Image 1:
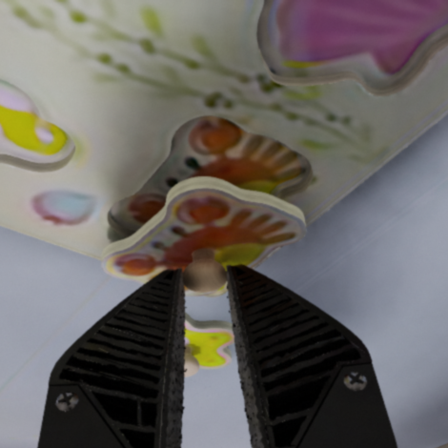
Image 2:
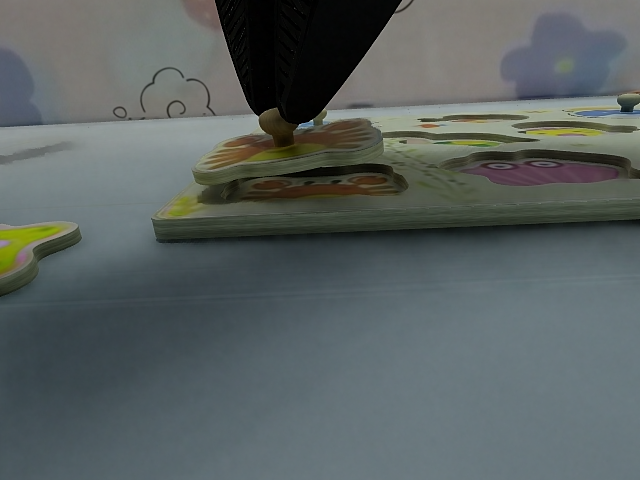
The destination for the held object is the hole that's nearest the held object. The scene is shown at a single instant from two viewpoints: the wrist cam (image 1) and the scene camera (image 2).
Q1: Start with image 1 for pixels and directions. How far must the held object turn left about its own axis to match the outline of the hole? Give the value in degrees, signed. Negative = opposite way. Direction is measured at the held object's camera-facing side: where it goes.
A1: 0
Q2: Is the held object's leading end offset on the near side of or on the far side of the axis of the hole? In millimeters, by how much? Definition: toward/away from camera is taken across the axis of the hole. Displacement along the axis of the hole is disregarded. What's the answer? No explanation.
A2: 7.3 mm to the far side
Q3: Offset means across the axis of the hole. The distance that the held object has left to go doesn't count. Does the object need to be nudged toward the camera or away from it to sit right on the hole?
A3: Toward it
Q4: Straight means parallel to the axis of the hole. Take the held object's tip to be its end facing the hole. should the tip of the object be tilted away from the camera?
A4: yes
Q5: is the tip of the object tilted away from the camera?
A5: no
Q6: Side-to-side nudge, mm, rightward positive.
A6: 2.8 mm
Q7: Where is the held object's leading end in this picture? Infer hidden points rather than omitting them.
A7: (198, 239)
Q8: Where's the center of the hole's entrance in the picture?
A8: (205, 199)
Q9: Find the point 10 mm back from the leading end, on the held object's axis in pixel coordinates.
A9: (200, 269)
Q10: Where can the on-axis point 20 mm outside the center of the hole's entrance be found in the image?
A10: (208, 251)
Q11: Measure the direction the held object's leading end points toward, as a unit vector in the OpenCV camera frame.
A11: [-0.05, -0.85, 0.52]
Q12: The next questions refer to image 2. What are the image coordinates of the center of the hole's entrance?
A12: (315, 179)
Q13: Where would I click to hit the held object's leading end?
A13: (290, 153)
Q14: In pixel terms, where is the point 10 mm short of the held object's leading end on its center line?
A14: (284, 122)
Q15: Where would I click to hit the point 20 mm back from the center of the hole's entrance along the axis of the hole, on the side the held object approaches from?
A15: (311, 119)
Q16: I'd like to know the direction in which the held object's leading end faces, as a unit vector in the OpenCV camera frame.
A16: [0.16, 0.87, 0.46]
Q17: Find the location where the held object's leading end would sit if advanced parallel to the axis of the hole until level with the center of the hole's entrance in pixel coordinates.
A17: (292, 182)
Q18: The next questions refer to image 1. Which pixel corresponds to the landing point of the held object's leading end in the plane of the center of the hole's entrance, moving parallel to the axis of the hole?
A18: (197, 215)
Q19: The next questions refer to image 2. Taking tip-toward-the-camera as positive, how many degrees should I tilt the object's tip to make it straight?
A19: 4 degrees
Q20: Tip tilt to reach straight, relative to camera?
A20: 4° toward the camera.
